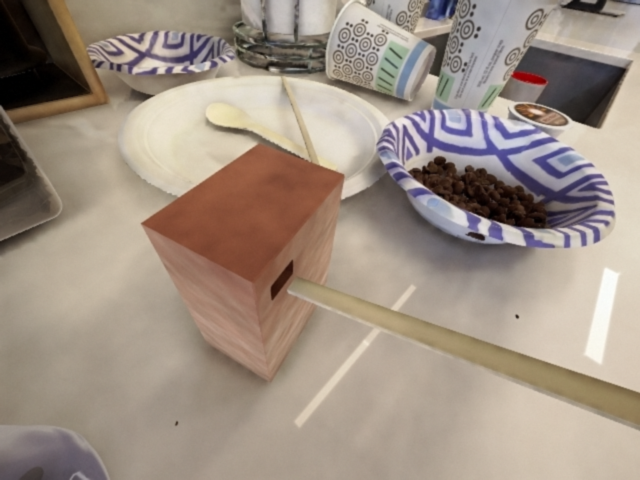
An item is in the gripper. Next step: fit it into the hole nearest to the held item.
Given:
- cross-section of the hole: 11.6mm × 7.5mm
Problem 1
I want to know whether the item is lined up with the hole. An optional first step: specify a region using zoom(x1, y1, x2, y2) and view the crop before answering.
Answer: zoom(250, 220, 380, 350)
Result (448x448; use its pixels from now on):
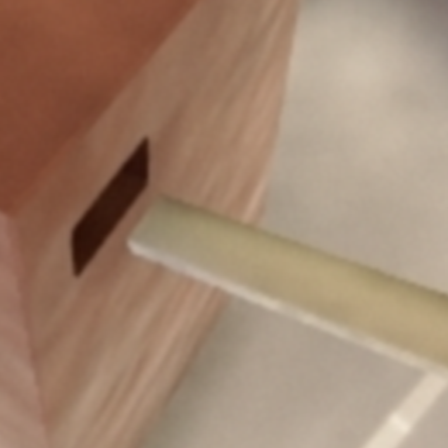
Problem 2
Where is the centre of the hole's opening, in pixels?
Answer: (112,206)
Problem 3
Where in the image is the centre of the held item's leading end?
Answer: (146,222)
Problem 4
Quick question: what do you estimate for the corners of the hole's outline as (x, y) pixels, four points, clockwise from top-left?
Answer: (148,131), (148,183), (74,281), (69,232)
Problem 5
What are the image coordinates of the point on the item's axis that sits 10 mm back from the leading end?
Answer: (246,254)
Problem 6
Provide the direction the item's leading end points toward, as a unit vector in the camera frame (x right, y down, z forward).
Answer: [-0.83, -0.16, 0.53]
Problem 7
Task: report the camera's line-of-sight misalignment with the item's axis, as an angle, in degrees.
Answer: 55°
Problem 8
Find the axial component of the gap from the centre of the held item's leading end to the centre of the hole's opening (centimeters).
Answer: 0.3 cm
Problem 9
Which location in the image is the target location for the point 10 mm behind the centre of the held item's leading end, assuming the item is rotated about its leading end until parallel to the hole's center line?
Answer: (252,276)
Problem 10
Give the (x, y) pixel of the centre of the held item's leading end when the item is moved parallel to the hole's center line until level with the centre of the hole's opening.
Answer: (114,206)
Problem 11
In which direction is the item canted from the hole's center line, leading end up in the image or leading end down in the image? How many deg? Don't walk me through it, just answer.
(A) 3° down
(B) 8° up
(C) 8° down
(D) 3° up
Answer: C
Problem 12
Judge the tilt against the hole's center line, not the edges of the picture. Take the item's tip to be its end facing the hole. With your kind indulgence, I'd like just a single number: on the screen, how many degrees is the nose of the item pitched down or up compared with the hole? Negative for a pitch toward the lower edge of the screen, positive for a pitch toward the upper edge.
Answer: -8°
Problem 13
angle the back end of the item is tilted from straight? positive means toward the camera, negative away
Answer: +19°
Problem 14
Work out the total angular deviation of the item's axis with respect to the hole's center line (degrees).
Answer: 20°
